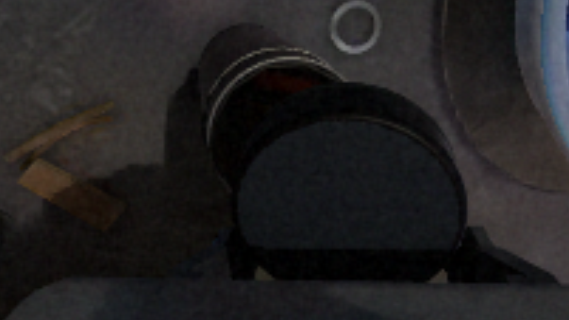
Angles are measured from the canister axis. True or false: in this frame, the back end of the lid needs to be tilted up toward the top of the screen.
True

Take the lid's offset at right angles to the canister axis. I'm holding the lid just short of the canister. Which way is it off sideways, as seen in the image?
Right.

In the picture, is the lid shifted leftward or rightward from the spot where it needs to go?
It's shifted rightward.

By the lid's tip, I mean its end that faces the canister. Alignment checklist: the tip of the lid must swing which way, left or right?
left
